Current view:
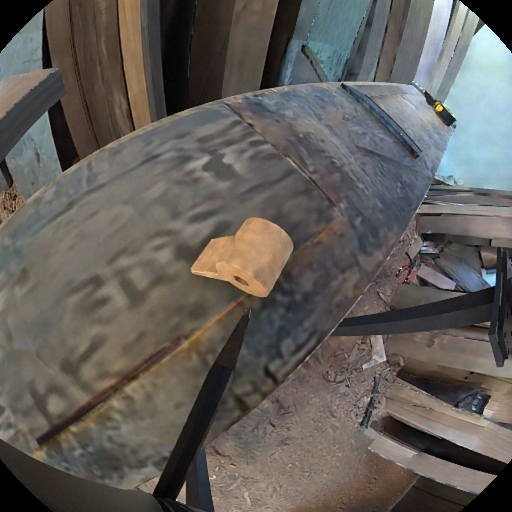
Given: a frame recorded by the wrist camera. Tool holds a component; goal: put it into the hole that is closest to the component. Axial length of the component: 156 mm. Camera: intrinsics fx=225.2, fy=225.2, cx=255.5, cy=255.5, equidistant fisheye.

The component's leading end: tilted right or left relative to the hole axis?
left
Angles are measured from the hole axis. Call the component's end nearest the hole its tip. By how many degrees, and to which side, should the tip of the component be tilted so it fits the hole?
7° to the right
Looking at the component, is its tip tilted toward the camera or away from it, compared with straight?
away
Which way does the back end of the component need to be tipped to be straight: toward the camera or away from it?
The back end needs to be tipped away from the camera.
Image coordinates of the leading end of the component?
(249, 308)
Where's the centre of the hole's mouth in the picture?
(241, 280)
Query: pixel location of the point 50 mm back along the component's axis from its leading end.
(186, 449)
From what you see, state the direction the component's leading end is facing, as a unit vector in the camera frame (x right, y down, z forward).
[0.36, -0.80, 0.48]
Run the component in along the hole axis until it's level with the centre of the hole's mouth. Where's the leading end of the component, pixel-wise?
(259, 291)
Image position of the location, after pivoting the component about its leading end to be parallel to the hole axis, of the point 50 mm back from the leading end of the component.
(171, 436)
